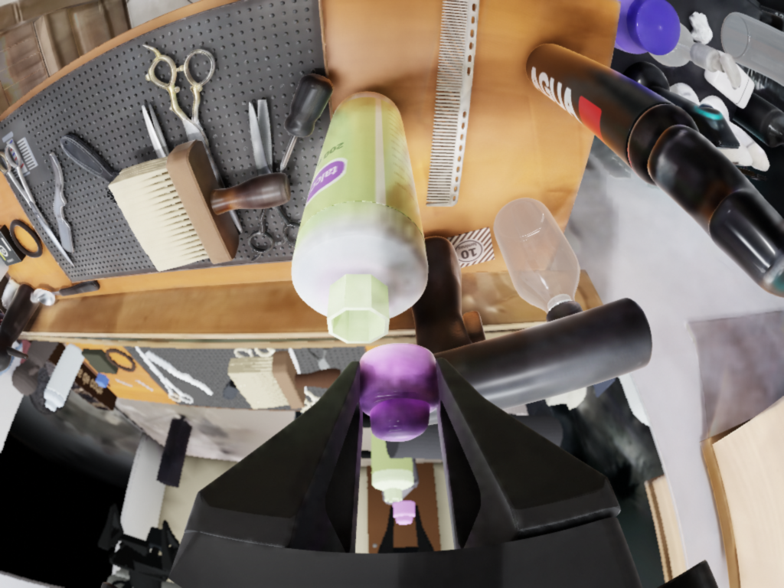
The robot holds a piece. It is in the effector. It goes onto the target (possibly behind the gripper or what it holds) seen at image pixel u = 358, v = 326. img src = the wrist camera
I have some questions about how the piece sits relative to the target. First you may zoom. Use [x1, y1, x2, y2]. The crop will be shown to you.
[270, 260, 490, 480]
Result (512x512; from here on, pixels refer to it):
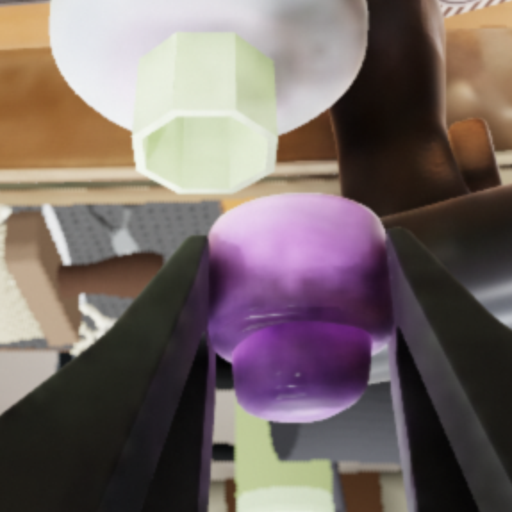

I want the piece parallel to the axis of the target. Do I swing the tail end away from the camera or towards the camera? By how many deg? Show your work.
If it were straight, the piece would be seen about 60° from end-on
It's seen about 61° from end-on
Its tail end leans 61 - 60 = 1° away from the camera, so its leading end points towards the camera
=> towards, 1 degree

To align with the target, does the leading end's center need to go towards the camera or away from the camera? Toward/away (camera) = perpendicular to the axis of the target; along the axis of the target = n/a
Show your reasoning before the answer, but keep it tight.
Leading end at (296, 236), target at (204, 155)
Gap along the axis ≈ 6.4 mm
Pushed straight on, it lands at (294, 201)
Its miss has a component of 48.1 px away from the camera
Scale that way ≈ 3.68 px/mm
Offset = 48.1 / 3.68 = 13.1 mm
=> towards
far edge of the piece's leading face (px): (293, 275)
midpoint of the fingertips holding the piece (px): (298, 263)
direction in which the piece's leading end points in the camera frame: [-0.04, -0.76, 0.65]
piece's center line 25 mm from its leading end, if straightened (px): (304, 389)
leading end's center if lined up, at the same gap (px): (204, 192)
